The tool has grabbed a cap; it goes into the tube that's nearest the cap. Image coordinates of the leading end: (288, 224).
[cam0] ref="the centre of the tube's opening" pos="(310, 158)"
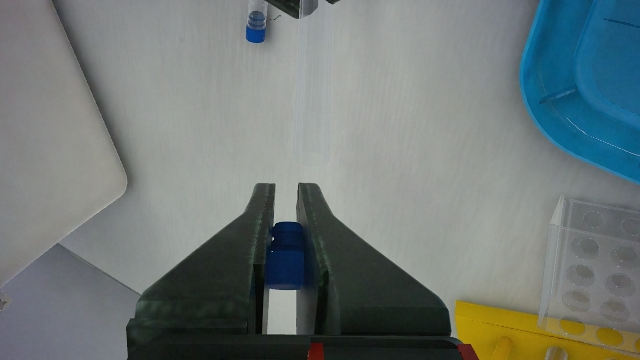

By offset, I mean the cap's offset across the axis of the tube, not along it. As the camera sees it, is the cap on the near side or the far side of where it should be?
the near side
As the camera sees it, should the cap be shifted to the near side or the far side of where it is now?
the far side
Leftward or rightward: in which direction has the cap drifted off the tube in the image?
Leftward
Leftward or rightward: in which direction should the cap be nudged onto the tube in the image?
Rightward
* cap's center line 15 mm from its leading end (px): (287, 276)
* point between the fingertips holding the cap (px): (286, 225)
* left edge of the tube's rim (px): (294, 157)
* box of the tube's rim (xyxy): [294, 151, 327, 164]
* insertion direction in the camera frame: [0.03, -0.93, 0.37]
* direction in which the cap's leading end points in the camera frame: [0.00, -0.94, 0.34]
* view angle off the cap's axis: 75 degrees
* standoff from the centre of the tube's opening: 22.6 mm
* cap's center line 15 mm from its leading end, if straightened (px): (285, 276)
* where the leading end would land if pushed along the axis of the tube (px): (291, 153)
